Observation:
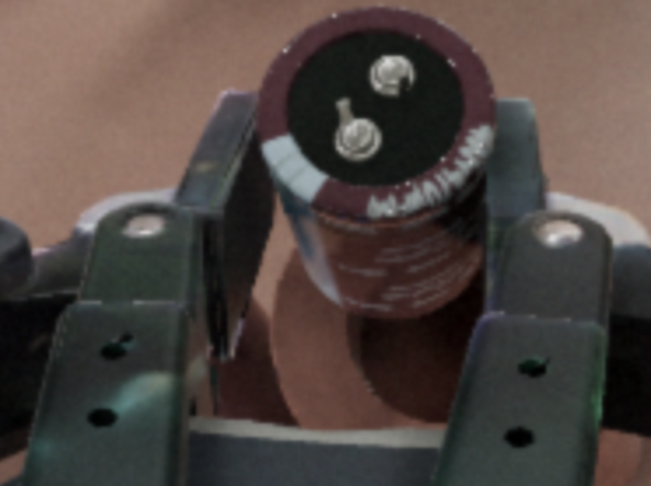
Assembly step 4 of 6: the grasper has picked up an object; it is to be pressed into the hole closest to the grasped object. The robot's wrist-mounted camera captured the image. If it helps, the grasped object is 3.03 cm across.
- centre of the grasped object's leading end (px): [392, 231]
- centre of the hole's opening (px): [446, 326]
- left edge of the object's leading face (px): [298, 232]
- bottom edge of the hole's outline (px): [447, 424]
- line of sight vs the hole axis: 6°
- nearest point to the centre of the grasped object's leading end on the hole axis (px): [446, 323]
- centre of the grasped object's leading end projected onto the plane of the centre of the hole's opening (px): [393, 237]

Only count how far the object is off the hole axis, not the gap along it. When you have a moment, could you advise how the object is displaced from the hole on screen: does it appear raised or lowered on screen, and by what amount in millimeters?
Raised, 15.0 mm

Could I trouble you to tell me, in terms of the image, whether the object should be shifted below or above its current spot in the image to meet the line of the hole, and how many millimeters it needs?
Below, 15.0 mm

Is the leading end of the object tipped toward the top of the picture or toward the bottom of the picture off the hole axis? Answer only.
down

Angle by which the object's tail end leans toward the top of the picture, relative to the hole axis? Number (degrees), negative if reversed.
9
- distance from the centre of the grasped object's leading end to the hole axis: 17.2 mm
